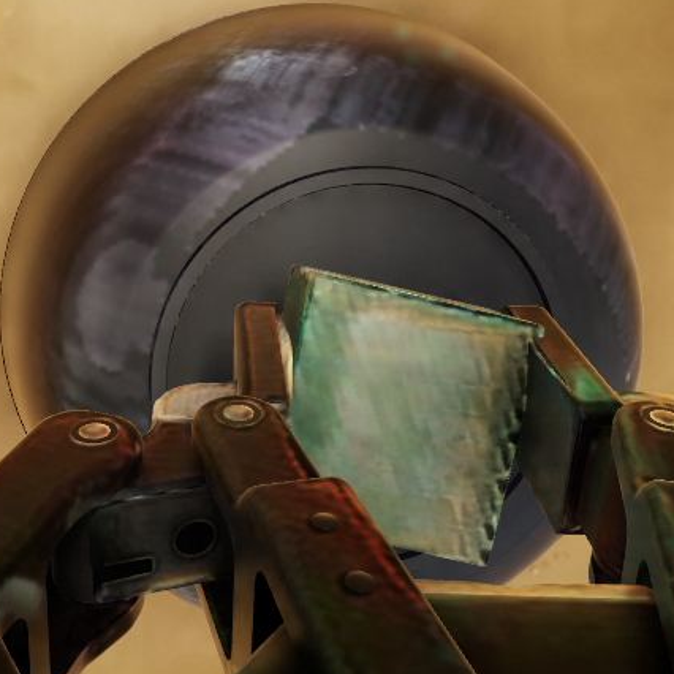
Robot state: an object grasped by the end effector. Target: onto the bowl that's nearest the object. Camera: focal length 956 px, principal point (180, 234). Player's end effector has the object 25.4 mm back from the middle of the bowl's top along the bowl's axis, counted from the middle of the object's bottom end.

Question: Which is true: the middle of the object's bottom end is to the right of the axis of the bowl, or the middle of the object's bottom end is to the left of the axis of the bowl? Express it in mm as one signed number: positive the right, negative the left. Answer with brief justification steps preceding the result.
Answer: Leading end at (366, 388), bowl at (356, 379)
Gap along the axis ≈ 25.4 mm
Pushed straight on, it lands at (339, 352)
Its miss has a component of 18.3 px to the left
Scale that way ≈ 4.64 px/mm
Offset = 18.3 / 4.64 = 3.9 mm
Final answer: -3.9
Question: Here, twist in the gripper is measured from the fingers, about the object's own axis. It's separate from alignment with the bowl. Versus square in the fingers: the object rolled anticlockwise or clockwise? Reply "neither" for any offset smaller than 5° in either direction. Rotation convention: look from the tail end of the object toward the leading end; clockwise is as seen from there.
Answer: clockwise
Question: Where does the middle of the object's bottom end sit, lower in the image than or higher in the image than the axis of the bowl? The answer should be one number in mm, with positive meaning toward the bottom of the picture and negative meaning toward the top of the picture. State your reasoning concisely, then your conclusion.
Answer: Leading end at (366, 388), bowl at (356, 379)
Gap along the axis ≈ 25.4 mm
Pushed straight on, it lands at (339, 352)
Its miss has a component of 26.4 px toward the top of the picture
Scale that way ≈ 4.54 px/mm
Offset = 26.4 / 4.54 = 5.8 mm
Final answer: -5.8
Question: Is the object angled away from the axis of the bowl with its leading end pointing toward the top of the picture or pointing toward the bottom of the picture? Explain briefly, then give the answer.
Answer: Leading end at (366, 388)
20 mm back along its center line: (387, 414)
If it were straight, that would be at (394, 424)
The difference has a component of 10.4 px toward the top of the picture
At about 5.79 px/mm, that's 10.4 / 5.79 = 1.8 mm
Its tail end leans asin(1.8 / 20) = 5° that way, so its leading end points toward the bottom of the picture
Final answer: down
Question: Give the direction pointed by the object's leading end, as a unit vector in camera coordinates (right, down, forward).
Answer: [0.02, -0.05, 1.00]
